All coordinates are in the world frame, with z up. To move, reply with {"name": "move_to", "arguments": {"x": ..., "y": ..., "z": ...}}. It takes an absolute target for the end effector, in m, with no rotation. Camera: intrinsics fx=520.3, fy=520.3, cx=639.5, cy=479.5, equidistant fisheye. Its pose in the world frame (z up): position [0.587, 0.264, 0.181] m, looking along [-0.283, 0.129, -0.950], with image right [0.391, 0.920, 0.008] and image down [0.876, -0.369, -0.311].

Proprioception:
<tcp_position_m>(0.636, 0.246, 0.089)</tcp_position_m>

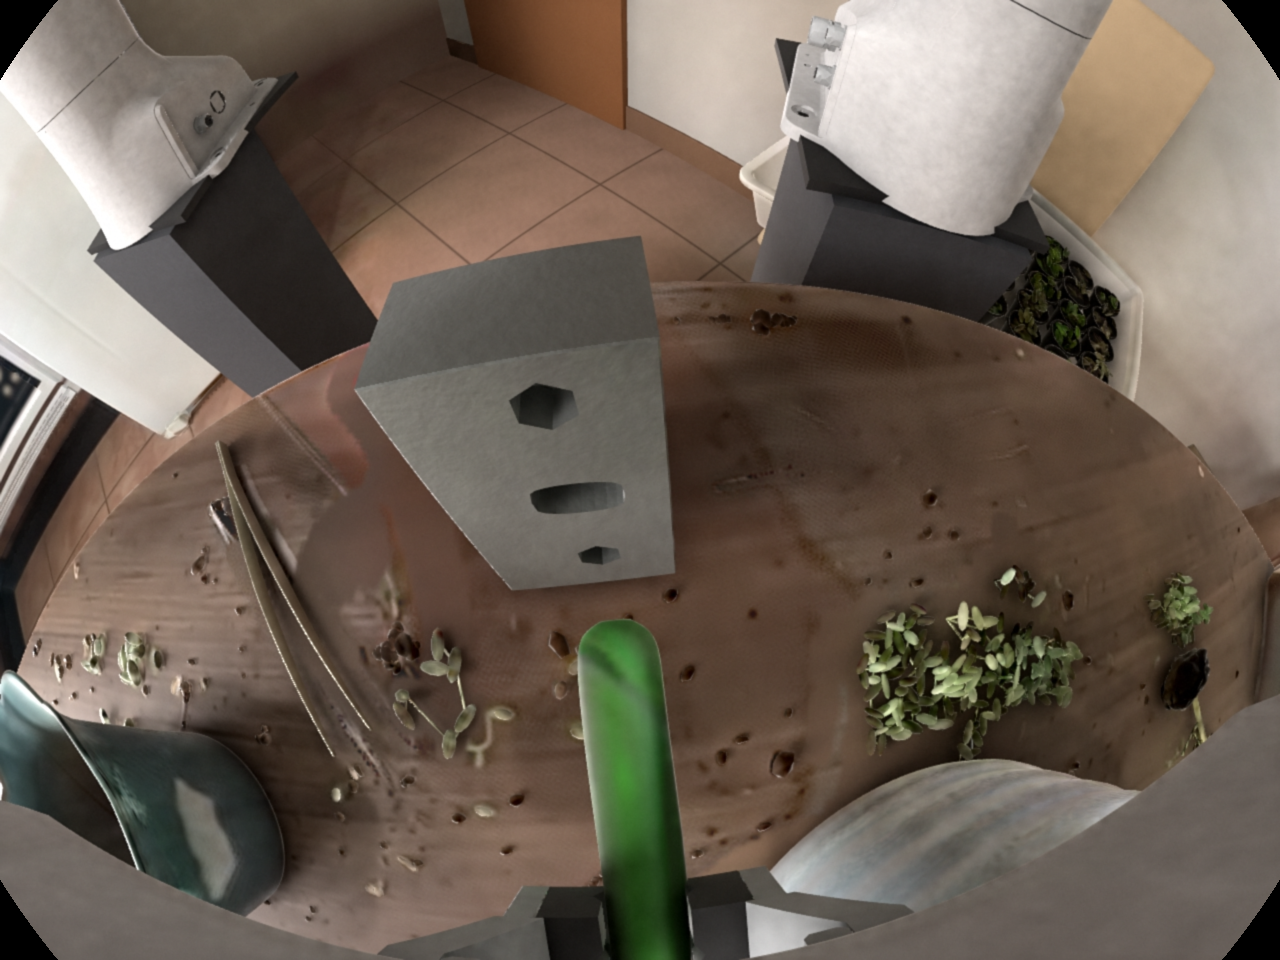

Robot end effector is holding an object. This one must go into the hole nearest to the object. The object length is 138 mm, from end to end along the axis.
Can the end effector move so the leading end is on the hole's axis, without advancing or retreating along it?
{"name": "move_to", "arguments": {"x": 0.635, "y": 0.239, "z": 0.084}}
